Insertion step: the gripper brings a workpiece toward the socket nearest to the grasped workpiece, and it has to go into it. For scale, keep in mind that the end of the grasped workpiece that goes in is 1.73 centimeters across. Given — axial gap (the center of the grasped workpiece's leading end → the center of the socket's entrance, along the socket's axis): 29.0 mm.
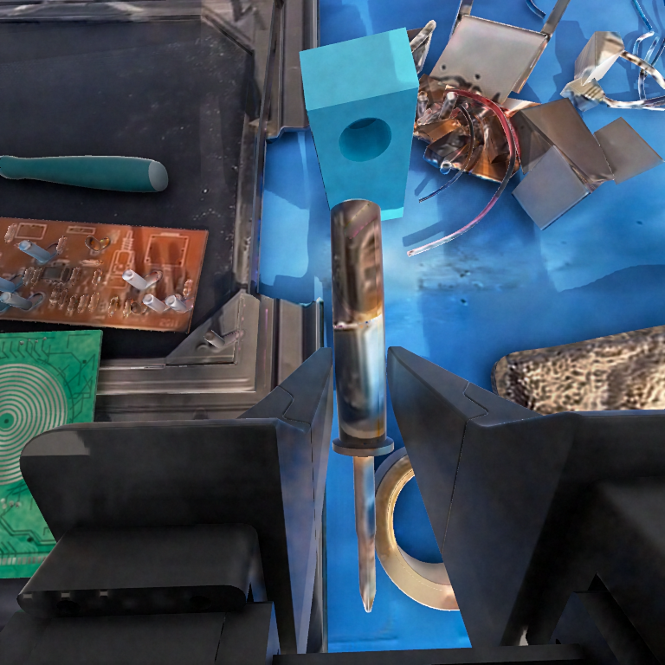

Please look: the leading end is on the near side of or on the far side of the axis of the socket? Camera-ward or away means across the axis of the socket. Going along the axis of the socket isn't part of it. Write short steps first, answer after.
Leading end at [355, 207], socket at [364, 141]
Gap along the axis ≈ 29.0 mm
Pushed straight in, it lands at [344, 139]
Its miss has a component of 7.3 px to the near side
Scale that way ≈ 2.16 px/mm
Offset = 7.3 / 2.16 = 3.4 mm
So: near side
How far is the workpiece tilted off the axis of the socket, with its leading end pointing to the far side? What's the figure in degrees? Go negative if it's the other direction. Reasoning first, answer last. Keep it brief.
If it were straight, the workpiece would be seen about 55° from end-on
It's seen about 65° from end-on
Its back end leans 65 - 55 = 10° to the far side, so its leading end points to the near side
So: -10
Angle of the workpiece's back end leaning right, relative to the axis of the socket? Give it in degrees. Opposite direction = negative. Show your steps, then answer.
Leading end at [355, 207]
50 mm back along its center line: [359, 353]
If it were straight, that would be at [377, 349]
The difference has a component of 19.4 px left
At about 3.16 px/mm, that's 19.4 / 3.16 = 6.1 mm
Its back end leans asin(6.1 / 50) = 7° that way, so its leading end points right
So: -7
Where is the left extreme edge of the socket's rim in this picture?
[338, 147]
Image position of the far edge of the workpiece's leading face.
[358, 217]
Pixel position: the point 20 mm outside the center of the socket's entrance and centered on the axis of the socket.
[372, 186]
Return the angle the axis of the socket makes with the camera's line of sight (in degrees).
46
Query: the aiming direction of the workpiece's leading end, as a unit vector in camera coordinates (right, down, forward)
[-0.03, -1.00, 0.07]
